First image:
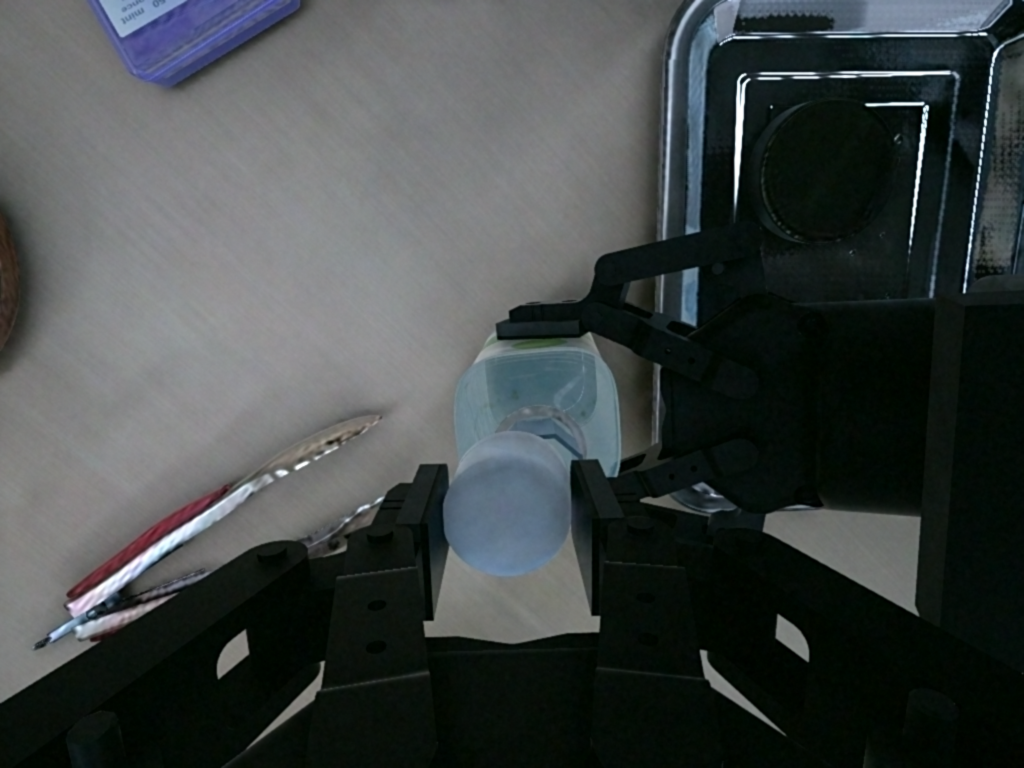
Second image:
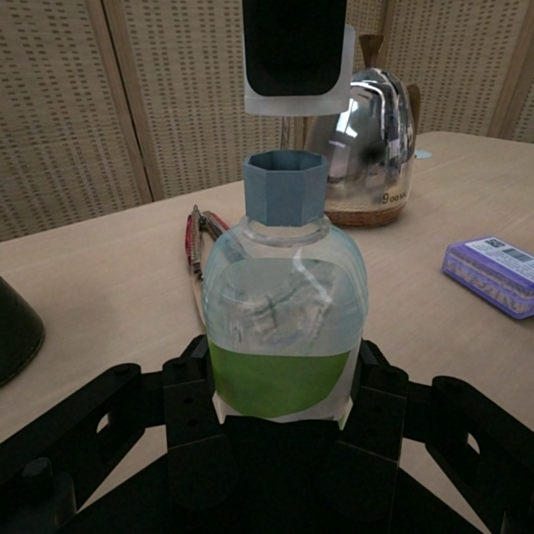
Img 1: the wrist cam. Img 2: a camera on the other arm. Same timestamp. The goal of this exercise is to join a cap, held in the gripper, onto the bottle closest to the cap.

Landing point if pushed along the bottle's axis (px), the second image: x=294, y=152

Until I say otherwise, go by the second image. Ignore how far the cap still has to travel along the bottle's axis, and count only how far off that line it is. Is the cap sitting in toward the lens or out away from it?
out
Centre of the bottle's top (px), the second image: x=285, y=159
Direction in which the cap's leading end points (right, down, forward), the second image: [0.02, 0.84, 0.55]

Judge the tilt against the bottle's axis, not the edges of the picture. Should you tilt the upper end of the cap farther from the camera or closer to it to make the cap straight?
closer

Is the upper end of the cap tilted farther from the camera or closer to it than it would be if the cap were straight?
farther
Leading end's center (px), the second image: x=296, y=110
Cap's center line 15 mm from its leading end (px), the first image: x=513, y=510
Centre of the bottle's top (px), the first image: x=541, y=476
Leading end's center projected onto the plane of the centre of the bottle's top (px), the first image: x=510, y=470
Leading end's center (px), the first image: x=512, y=486
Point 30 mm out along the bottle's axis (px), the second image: x=287, y=39
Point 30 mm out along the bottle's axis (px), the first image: x=551, y=521
